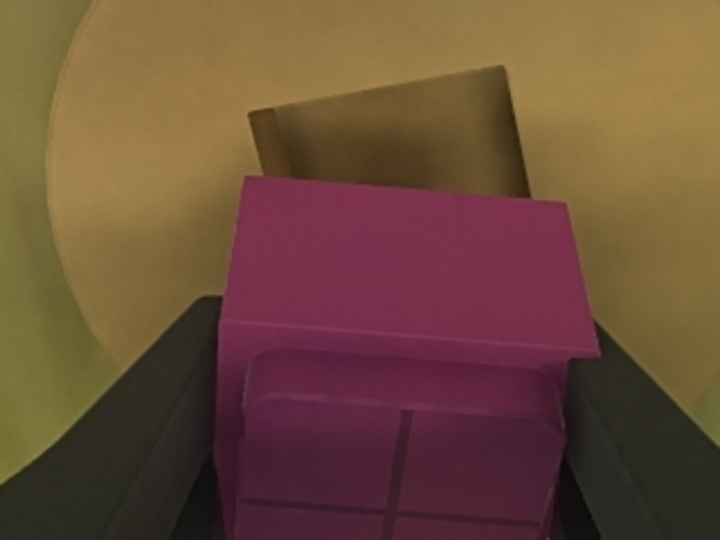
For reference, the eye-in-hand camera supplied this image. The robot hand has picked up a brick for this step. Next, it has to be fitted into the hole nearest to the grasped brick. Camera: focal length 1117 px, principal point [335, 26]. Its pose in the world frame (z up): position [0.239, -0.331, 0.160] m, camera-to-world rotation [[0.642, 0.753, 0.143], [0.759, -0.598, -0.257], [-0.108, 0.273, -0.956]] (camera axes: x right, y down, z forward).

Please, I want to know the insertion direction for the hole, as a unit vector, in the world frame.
[0.00, 0.00, -1.00]

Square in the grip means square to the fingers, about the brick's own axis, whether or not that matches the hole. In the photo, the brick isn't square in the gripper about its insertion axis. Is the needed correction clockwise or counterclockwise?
Counterclockwise

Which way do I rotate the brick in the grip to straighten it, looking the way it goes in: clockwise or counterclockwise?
counterclockwise

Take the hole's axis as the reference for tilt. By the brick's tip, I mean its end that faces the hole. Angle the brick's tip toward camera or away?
away

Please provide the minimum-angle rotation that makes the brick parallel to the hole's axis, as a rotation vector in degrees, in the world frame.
[-6, -14, 0]

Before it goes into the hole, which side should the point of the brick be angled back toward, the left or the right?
It should be angled back toward the right.

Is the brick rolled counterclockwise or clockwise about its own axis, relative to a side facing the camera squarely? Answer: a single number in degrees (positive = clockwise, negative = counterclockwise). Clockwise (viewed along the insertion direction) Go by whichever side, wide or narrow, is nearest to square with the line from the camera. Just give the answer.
6

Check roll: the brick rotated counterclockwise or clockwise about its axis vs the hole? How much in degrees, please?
19 deg clockwise

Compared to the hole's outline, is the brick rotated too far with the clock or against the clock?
with
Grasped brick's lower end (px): [389, 307]
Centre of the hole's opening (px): [401, 208]
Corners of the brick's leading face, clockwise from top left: [243, 174], [568, 202], [515, 422], [232, 399]
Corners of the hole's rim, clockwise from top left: [246, 111], [504, 64], [552, 302], [306, 339]
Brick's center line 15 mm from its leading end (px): [390, 424]
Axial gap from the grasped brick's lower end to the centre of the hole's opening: 0.0251 m
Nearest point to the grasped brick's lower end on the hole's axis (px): [388, 310]
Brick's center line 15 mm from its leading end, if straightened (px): [379, 391]
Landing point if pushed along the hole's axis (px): [401, 205]
